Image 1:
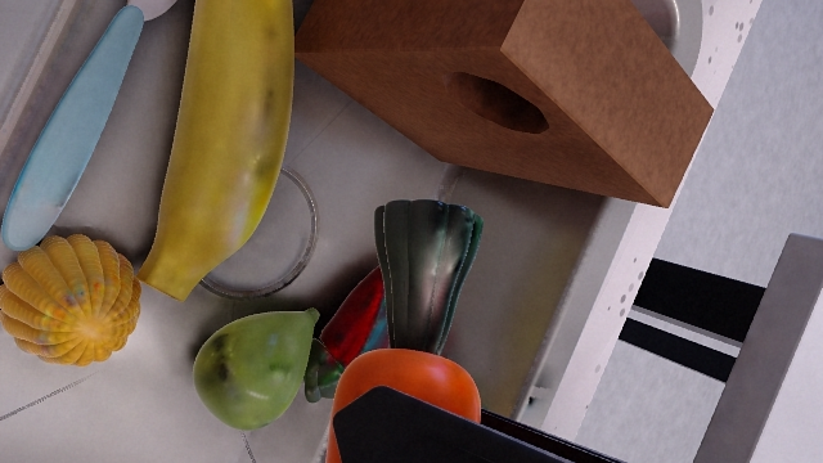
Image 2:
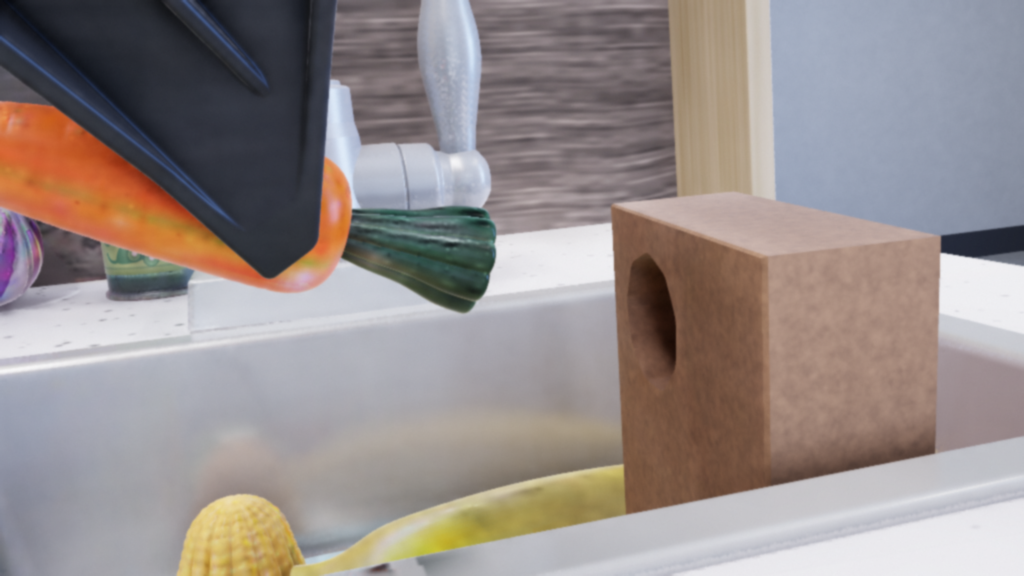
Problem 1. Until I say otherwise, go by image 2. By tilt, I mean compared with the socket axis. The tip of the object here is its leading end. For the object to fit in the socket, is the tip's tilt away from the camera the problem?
Yes
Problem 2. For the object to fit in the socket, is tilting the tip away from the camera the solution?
No
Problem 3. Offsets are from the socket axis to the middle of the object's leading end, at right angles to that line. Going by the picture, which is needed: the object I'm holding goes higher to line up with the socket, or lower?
lower
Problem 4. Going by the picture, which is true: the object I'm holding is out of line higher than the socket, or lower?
higher
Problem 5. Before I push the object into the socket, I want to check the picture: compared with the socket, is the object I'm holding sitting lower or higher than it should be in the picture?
higher
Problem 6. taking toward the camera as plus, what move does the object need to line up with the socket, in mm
+10.5 mm
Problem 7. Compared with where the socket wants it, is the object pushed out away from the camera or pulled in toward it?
Pushed out
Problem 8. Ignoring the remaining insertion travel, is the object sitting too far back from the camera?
Yes.
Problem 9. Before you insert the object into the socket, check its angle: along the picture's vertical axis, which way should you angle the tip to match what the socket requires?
Up
